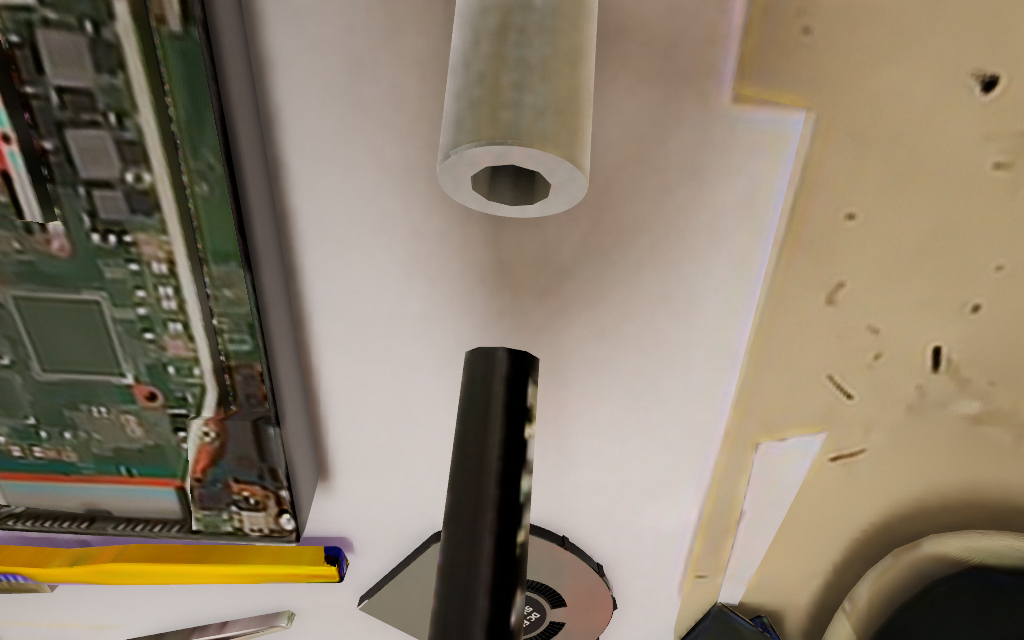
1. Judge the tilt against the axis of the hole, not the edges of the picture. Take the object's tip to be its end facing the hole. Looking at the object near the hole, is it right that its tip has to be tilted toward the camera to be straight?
Yes
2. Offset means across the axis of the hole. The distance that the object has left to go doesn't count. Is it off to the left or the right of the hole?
right
